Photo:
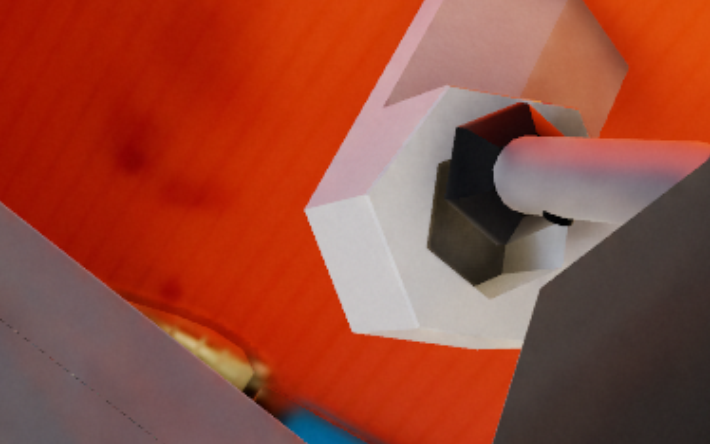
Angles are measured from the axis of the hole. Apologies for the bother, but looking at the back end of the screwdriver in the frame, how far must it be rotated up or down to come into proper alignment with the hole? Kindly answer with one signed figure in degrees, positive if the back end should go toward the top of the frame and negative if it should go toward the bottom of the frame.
+6°
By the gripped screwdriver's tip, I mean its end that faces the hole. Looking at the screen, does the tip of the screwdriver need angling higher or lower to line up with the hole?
Lower
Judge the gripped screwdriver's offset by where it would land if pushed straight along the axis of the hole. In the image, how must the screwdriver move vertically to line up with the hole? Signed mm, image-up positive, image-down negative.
-4 mm
